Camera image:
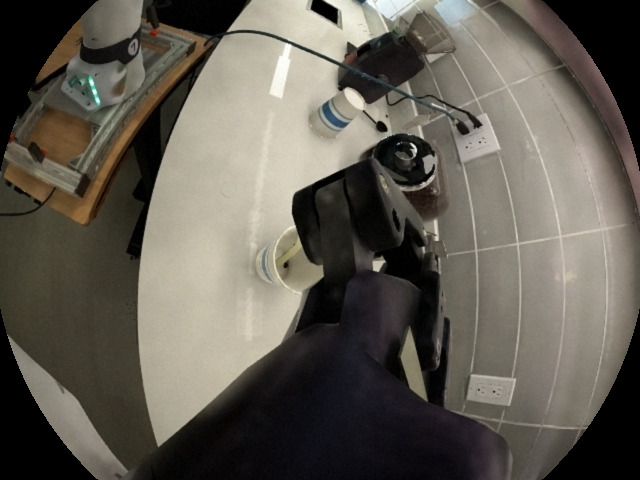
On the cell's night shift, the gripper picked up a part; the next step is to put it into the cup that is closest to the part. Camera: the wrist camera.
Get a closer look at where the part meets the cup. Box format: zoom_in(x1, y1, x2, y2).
zoom_in(240, 200, 370, 330)
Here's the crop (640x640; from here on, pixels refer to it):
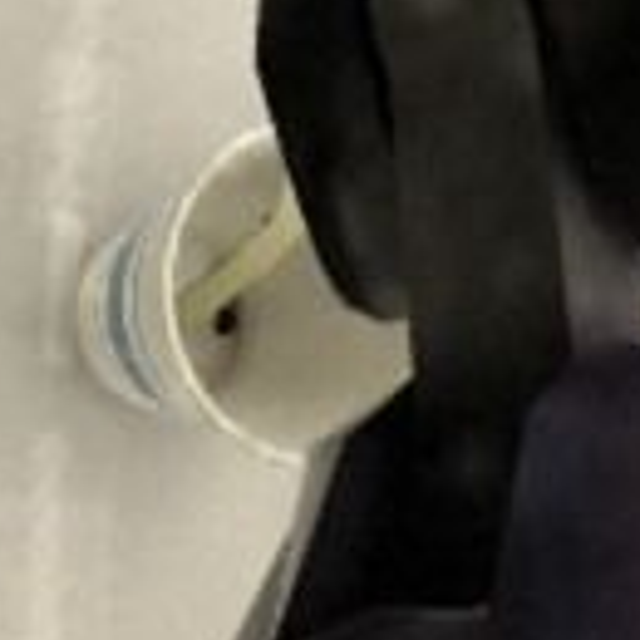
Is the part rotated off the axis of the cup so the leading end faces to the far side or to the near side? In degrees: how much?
Can't tell exactly from this view: probably between 36.0° to the near side and 7.0° to the far side. A closer look or another angle would help.
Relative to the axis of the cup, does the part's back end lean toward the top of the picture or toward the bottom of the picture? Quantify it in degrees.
Hard to tell from this view: somewhere between 27.0° up and 16.0° down. I'd look again from closer, or from another side.
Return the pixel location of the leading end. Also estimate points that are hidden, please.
[324, 287]
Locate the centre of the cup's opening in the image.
[325, 292]
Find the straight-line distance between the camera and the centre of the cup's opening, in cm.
27.9 cm
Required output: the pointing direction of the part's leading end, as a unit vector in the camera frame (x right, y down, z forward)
[-0.56, 0.10, 0.82]
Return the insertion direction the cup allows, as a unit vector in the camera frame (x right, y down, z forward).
[-0.56, 0.15, 0.81]
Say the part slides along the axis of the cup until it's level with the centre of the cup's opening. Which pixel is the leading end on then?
[322, 288]
